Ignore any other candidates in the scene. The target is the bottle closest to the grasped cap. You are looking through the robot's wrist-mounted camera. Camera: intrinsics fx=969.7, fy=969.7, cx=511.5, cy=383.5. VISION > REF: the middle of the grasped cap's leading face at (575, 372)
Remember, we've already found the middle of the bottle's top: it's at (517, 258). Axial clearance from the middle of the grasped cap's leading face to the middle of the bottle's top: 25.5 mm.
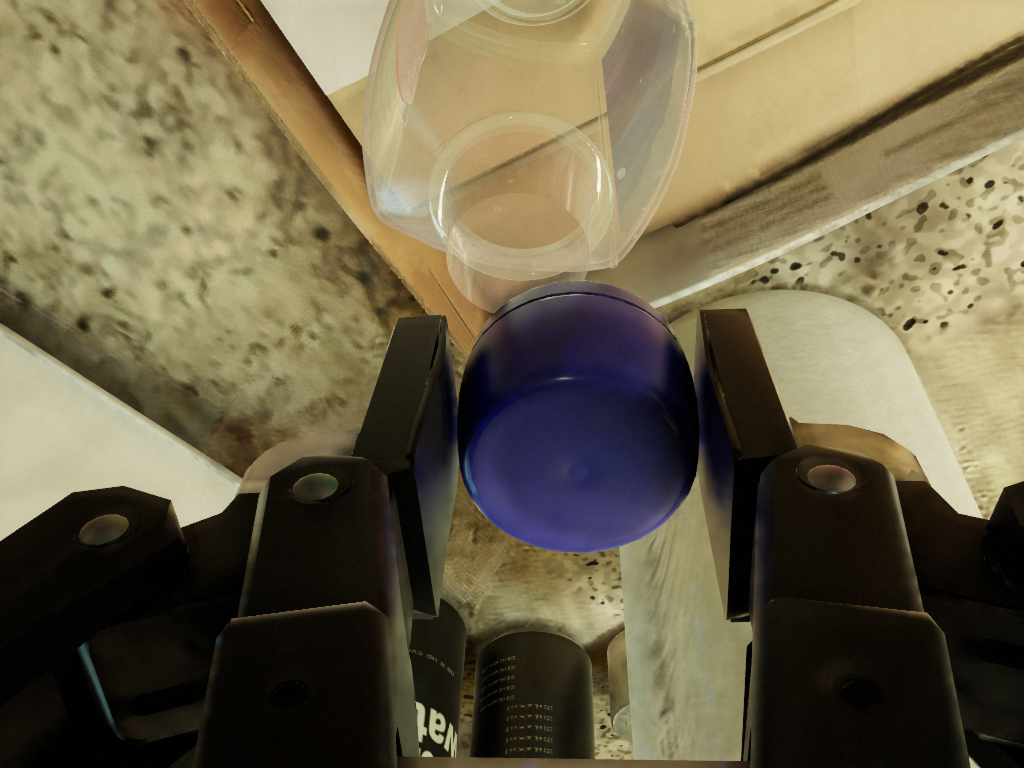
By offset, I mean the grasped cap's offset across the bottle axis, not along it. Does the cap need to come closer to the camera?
Yes.

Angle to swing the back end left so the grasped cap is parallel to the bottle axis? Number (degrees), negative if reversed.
0

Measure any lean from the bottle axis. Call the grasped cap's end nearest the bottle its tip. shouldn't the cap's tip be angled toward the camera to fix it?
yes

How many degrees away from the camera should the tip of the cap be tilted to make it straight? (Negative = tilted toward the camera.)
-5°
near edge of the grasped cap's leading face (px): (578, 276)
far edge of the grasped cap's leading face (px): (572, 457)
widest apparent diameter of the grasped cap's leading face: 216 px
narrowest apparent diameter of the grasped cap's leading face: 179 px
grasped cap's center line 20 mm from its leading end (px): (578, 463)
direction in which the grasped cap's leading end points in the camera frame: [0.04, -0.56, 0.83]
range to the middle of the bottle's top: 15.4 cm
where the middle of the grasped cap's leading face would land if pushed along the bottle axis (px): (572, 273)
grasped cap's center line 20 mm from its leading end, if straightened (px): (578, 474)
